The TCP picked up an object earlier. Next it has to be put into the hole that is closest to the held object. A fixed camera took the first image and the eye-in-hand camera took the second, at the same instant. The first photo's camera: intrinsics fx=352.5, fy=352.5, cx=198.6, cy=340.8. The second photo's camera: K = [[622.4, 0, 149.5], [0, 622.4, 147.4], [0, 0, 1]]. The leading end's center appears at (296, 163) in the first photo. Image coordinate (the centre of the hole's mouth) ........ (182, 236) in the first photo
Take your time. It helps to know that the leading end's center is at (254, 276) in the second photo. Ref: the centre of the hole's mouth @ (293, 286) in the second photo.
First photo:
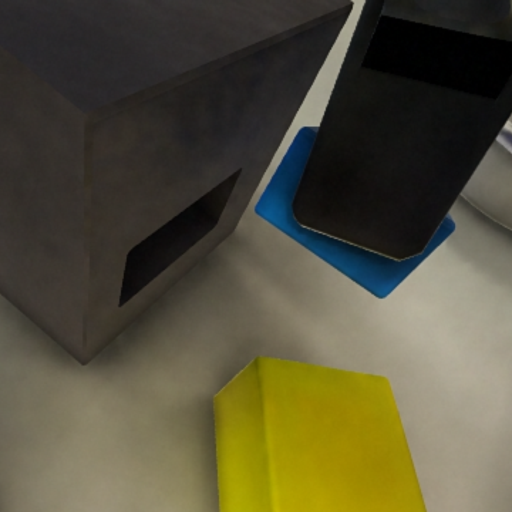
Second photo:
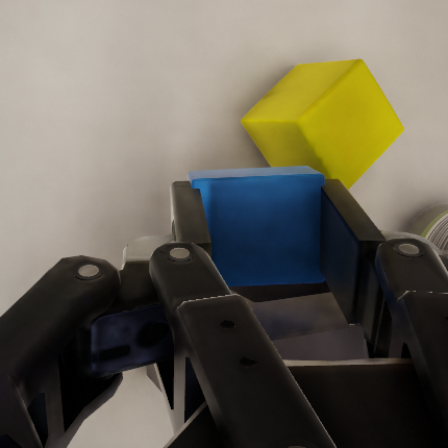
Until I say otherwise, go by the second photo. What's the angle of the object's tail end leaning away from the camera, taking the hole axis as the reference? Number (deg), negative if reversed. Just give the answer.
-4
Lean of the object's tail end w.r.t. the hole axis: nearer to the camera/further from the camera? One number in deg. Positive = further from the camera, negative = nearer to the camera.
-4
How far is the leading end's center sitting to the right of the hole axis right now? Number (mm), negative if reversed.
-11.1
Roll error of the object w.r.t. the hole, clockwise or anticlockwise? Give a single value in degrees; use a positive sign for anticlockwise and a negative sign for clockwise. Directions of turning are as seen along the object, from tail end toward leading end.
-19
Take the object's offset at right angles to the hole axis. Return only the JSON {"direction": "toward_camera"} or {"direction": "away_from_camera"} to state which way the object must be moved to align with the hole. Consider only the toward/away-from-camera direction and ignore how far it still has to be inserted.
{"direction": "away_from_camera"}
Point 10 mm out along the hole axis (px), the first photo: (216, 264)
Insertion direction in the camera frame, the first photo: [-0.76, -0.64, 0.06]
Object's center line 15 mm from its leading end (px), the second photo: (253, 224)
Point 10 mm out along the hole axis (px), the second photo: (292, 255)
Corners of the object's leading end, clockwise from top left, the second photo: (189, 270), (310, 265), (326, 283), (194, 289)
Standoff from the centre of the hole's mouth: 9.4 mm
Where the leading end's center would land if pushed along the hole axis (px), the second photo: (255, 310)
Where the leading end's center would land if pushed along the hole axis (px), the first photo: (262, 136)
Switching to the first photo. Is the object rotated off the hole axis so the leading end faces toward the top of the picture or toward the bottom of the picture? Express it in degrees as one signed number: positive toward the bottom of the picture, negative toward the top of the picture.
4
